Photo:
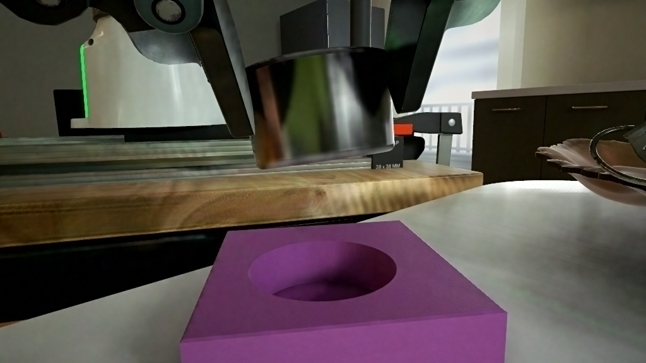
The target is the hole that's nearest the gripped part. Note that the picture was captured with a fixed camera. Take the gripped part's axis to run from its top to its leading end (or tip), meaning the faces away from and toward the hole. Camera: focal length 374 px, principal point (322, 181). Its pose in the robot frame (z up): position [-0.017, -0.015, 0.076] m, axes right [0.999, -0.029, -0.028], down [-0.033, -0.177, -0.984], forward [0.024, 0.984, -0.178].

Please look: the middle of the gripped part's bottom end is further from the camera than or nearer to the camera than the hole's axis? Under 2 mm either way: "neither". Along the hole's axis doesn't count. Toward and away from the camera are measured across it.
further
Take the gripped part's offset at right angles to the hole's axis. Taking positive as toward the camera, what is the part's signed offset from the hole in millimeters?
-4.0 mm
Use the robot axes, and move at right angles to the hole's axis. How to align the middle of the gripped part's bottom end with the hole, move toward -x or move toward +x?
-x
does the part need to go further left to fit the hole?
yes
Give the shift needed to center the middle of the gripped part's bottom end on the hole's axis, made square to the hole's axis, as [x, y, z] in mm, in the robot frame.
[-2.4, -3.9, 0.0]
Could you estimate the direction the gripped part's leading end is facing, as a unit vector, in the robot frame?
[0.11, -0.11, -0.99]
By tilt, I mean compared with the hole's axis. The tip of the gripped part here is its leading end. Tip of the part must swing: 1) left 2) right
1
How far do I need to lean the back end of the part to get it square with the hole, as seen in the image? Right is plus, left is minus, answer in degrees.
7°
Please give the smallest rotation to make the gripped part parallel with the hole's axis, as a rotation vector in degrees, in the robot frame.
[6, 7, 0]
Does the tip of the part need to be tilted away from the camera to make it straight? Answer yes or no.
yes
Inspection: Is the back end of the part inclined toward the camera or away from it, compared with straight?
The back end is inclined 6° away from the camera.
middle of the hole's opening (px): (322, 265)
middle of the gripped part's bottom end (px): (326, 160)
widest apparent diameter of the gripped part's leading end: 138 px
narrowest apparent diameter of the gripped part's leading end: 3 px
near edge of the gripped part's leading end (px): (325, 162)
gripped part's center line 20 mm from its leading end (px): (317, 103)
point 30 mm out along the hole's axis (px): (320, 183)
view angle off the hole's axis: 67 degrees
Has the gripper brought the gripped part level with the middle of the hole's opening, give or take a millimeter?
no
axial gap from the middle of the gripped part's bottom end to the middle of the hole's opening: 37.3 mm
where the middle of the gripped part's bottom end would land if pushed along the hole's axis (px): (328, 260)
